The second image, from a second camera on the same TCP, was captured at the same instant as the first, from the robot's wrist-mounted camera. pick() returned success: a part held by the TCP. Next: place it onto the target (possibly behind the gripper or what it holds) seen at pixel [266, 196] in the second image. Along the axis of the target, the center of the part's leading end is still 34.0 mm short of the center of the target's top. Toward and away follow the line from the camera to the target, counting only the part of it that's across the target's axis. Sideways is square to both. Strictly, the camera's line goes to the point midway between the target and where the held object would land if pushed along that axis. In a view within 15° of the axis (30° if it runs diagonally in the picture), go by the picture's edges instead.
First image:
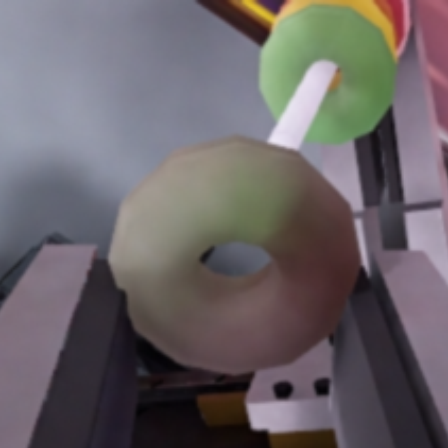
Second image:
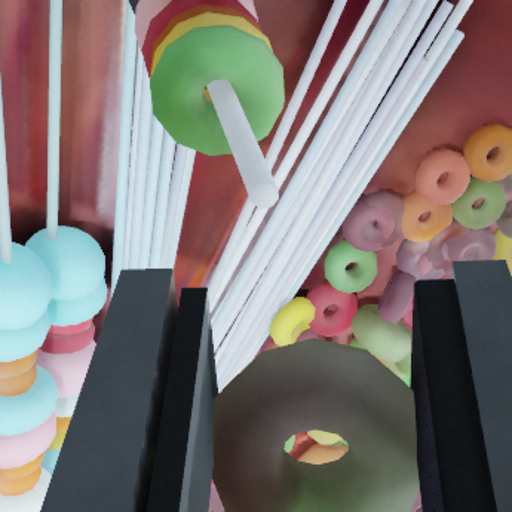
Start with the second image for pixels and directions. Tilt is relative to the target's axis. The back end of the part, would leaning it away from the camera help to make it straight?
Yes

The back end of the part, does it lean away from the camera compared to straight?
No

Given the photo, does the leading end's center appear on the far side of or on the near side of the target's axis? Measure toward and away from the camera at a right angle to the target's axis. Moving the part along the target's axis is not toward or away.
Far side

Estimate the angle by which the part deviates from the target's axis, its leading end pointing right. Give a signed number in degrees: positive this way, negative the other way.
10

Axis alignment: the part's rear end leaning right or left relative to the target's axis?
Left

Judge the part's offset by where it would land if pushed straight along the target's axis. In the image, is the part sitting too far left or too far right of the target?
Left

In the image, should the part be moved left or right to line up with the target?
Right

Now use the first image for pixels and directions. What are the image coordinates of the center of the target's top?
(280, 147)

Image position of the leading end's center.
(235, 232)

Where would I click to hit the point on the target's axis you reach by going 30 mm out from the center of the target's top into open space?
(213, 262)

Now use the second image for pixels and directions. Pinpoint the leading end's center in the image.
(316, 423)

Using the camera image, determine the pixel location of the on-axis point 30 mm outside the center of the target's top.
(333, 348)

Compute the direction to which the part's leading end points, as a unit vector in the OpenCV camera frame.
[0.05, -0.37, 0.93]

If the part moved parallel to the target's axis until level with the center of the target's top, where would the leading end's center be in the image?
(244, 236)

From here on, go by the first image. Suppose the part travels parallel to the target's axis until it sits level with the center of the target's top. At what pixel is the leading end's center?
(307, 106)
